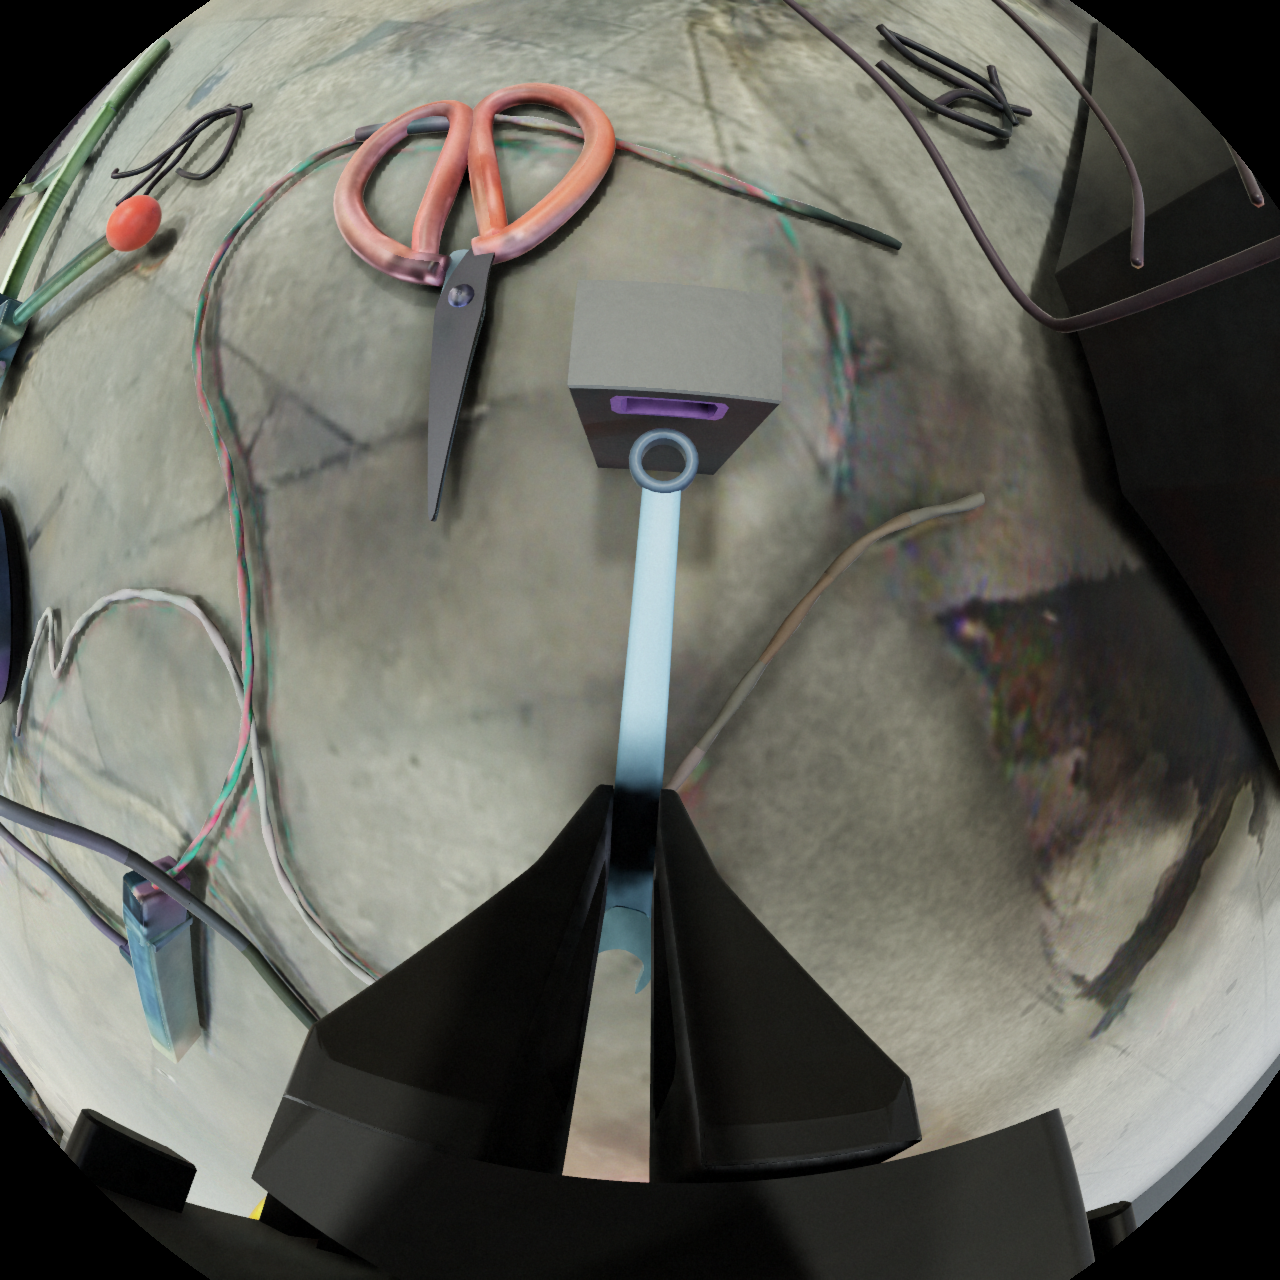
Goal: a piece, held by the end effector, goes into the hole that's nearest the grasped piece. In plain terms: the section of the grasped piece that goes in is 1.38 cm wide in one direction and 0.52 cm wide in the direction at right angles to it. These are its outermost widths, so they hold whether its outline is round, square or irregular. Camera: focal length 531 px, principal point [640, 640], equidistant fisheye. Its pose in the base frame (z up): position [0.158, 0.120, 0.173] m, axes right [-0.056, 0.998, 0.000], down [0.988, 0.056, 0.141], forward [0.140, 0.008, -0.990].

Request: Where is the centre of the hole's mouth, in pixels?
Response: [668, 408]
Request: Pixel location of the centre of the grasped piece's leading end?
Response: [666, 430]
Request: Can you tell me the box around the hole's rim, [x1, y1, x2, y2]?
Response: [620, 397, 719, 418]
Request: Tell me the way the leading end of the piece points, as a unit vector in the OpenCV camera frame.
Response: [0.08, -1.00, -0.04]
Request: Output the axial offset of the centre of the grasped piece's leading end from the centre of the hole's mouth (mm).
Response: 3.2
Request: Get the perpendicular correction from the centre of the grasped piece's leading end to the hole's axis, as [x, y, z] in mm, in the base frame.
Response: [0.0, 0.1, 5.5]
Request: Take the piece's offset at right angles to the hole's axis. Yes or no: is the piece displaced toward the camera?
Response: No
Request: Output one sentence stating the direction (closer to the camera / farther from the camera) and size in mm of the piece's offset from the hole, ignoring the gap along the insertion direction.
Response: The piece is 5.5 mm farther from the camera.
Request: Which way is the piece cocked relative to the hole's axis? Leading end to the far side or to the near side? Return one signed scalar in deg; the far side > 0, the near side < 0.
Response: 6
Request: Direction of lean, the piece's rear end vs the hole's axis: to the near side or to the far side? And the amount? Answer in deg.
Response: 6° to the near side
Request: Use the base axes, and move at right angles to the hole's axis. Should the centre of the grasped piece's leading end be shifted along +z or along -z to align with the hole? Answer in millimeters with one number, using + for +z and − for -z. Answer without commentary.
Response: 5.5
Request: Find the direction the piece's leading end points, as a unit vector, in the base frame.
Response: [-0.99, 0.02, -0.11]
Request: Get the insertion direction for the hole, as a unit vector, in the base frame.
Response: [-1.00, 0.00, 0.00]
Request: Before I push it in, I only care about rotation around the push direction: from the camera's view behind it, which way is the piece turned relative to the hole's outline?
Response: Counterclockwise
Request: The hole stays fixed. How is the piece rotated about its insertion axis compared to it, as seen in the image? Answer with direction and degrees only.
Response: counterclockwise 3 degrees
